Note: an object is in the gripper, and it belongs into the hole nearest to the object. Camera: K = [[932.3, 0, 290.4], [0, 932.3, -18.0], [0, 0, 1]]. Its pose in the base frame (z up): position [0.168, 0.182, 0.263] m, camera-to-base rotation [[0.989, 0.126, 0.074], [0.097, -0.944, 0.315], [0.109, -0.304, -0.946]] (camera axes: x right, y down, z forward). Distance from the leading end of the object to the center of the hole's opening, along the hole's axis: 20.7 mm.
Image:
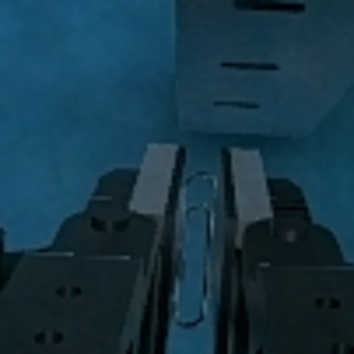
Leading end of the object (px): (201, 172)
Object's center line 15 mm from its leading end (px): (195, 252)
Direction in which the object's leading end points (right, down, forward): [0.01, -0.84, 0.54]
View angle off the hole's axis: 77°
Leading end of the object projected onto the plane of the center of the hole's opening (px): (208, 64)
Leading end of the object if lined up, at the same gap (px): (244, 174)
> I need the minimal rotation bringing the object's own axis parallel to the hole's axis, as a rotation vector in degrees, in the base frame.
[15, 1, 1]
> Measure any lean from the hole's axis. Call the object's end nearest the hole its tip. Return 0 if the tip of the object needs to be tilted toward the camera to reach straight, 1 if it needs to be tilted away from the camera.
0
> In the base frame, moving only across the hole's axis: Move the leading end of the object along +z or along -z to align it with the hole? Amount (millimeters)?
Hard to tell from this view: probably between 6.0 mm -z and 7.0 mm +z. I'd look again from closer, or from another side.
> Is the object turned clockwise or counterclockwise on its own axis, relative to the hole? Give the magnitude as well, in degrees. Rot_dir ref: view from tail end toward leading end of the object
Can't tell exactly from this view: somewhere between 24° clockwise and 17° counterclockwise. A closer look or another angle would help.
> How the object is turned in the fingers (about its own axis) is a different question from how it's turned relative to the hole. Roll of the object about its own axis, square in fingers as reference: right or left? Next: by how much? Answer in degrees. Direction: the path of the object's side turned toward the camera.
Hard to tell from this view: probably between 22° left and 20° right. I'd look again from closer, or from another side.
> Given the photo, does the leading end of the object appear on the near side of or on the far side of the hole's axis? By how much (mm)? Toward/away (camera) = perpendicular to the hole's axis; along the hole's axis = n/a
Hard to tell from this view: somewhere between 5.0 mm to the near side and 8.0 mm to the far side. I'd look again from closer, or from another side.
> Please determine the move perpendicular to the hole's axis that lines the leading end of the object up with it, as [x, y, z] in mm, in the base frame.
[8.0, 0.5, 0.2]
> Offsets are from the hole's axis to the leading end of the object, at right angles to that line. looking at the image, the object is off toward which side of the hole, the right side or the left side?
the left side
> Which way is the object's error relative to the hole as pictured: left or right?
Left
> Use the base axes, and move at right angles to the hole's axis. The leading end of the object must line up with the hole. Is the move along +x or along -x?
+x
